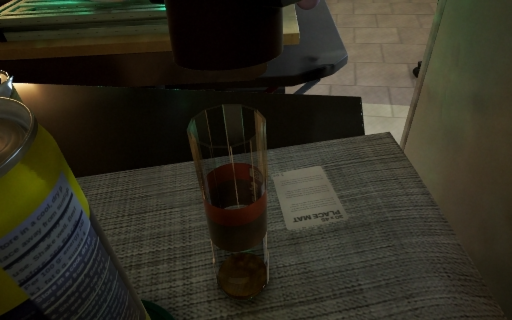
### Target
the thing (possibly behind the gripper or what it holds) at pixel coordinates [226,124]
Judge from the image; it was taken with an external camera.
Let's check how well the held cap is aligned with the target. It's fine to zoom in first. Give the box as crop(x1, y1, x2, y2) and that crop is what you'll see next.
crop(110, 0, 330, 220)
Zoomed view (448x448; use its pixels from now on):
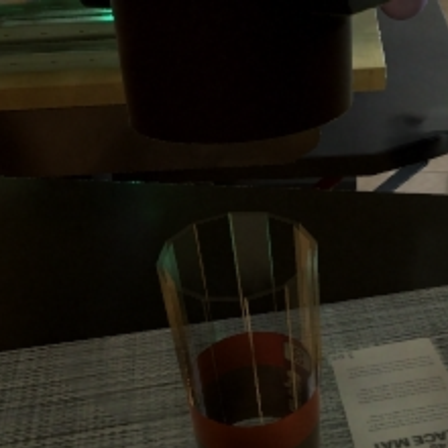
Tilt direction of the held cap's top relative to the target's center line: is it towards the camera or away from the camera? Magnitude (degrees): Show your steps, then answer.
If it were straight, the held cap would be seen about 67° from end-on
It's seen about 75° from end-on
Its top leans 75 - 67 = 8° away from the camera, so its lower end points towards the camera
Answer: away, 8°
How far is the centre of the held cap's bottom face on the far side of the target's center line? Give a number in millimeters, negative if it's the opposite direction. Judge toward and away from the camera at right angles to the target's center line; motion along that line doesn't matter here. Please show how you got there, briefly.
Lower end at [241, 109], target at [236, 253]
Gap along the axis ≈ 32.0 mm
Pushed straight on, it lands at [258, 261]
Its miss has a component of 11.1 px towards the camera
Scale that way ≈ 2.76 px/mm
Offset = 11.1 / 2.76 = 4.0 mm
Answer: -4.0
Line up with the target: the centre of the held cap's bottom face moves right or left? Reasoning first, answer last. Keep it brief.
Lower end at [241, 109], target at [236, 253]
Gap along the axis ≈ 32.0 mm
Pushed straight on, it lands at [258, 261]
Its miss has a component of 20.9 px right
Scale that way ≈ 4.91 px/mm
Offset = 20.9 / 4.91 = 4.3 mm
Answer: left
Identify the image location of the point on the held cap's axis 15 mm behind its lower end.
[231, 15]
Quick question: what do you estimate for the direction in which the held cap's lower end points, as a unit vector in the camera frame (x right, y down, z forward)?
[0.07, 0.84, 0.53]
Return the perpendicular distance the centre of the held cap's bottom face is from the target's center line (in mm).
5.9 mm
